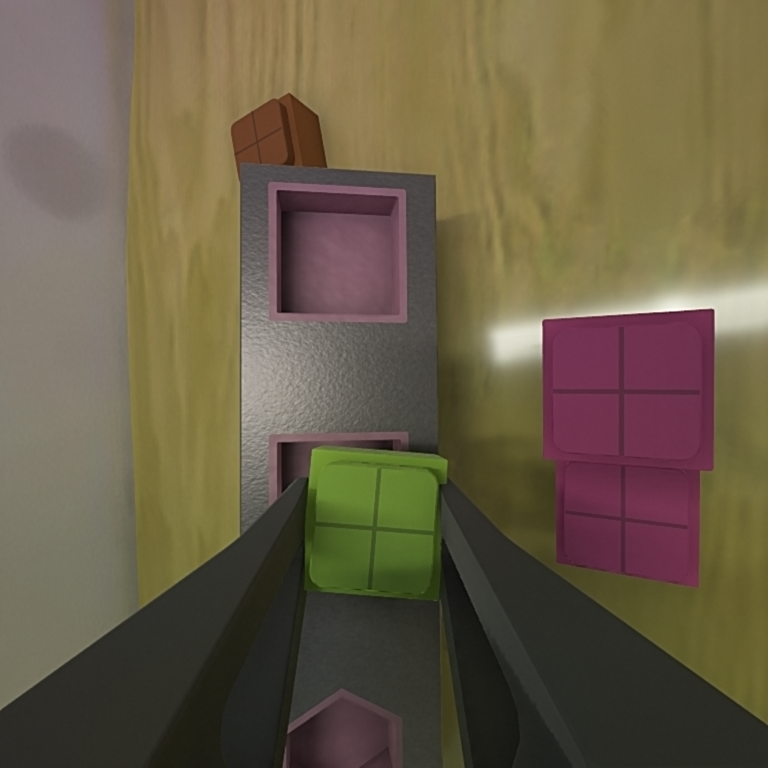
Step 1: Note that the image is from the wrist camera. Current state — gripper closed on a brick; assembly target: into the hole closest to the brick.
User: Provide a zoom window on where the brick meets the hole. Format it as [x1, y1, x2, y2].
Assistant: [240, 330, 580, 670]
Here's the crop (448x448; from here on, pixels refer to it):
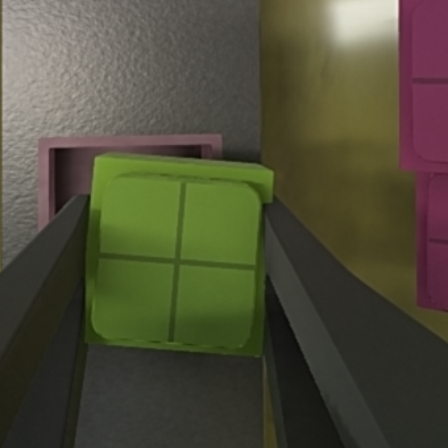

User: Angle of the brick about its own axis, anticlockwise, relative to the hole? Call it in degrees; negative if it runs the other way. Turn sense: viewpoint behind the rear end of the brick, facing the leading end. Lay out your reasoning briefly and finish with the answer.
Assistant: Across its leading end, its midline runs from (100, 229) to (254, 241)
Matched to the hole, that would run from (100, 236) to (254, 234)
So it's rolled about 5° clockwise
=> -5

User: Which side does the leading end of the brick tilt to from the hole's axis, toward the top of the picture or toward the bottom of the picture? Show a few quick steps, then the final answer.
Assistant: Leading end at (177, 235)
20 mm back along its center line: (177, 256)
If it were straight, that would be at (191, 263)
The difference has a component of 7.8 px toward the top of the picture
At about 5.84 px/mm, that's 7.8 / 5.84 = 1.3 mm
Its rear end leans asin(1.3 / 20) = 4° that way, so its leading end points toward the bottom of the picture
=> down

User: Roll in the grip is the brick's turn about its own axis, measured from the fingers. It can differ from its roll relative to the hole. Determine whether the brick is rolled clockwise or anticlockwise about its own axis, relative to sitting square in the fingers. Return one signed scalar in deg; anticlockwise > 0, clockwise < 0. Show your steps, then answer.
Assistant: Across its leading end, its midline runs from (100, 229) to (254, 241)
Square in the fingers, that would run from (100, 236) to (254, 234)
So it's rolled about 5° clockwise
=> -5

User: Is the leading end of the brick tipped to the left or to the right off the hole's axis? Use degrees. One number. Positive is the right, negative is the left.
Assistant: 7

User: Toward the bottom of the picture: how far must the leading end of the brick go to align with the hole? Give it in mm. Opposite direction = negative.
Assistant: -0.5

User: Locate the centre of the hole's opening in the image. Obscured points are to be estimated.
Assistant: (132, 227)

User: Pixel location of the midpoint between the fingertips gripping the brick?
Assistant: (175, 219)

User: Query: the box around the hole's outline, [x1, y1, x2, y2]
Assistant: [48, 143, 213, 315]

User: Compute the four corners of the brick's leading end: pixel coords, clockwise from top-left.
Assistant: (108, 151), (259, 164), (248, 321), (93, 308)

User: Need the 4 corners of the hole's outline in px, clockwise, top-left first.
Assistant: (48, 147), (212, 143), (213, 305), (48, 315)

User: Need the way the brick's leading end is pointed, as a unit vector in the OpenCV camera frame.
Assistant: [-0.02, 0.10, 1.00]

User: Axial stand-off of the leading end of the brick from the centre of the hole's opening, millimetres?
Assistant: Can't tell exactly from nearly end-on: probably 0 to 8 mm. A side view would help.

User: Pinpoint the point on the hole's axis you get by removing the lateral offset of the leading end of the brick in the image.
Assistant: (133, 234)

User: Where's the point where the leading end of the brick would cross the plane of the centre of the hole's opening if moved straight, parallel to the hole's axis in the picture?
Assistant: (174, 228)

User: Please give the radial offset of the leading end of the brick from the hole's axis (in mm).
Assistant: 9.1
